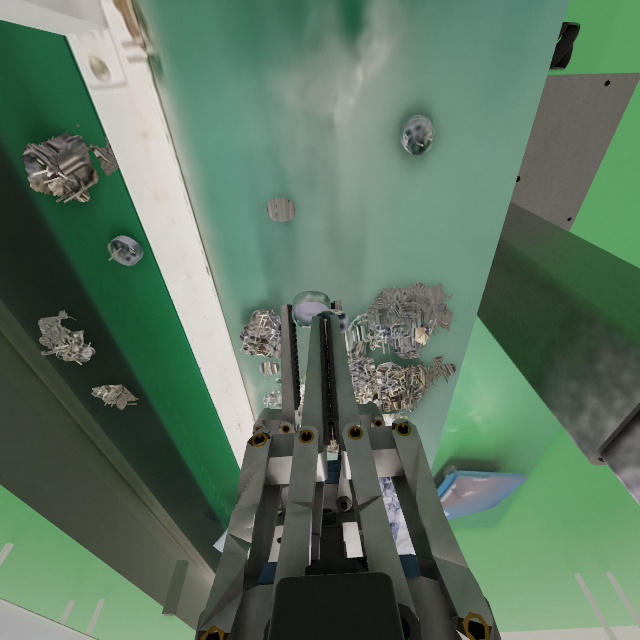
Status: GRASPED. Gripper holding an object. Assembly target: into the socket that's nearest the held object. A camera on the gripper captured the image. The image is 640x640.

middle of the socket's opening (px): (311, 314)
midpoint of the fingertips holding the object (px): (326, 331)
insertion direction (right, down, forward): [-0.03, -0.58, 0.81]
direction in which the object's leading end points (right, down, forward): [-0.02, -0.57, 0.82]
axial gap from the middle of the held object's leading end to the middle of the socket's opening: 7 mm
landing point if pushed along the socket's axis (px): (330, 316)
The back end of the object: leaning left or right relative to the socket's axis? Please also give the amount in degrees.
left, 1°
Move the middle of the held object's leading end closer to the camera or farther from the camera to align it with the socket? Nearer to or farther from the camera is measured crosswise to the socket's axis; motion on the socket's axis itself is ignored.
closer
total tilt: 1°
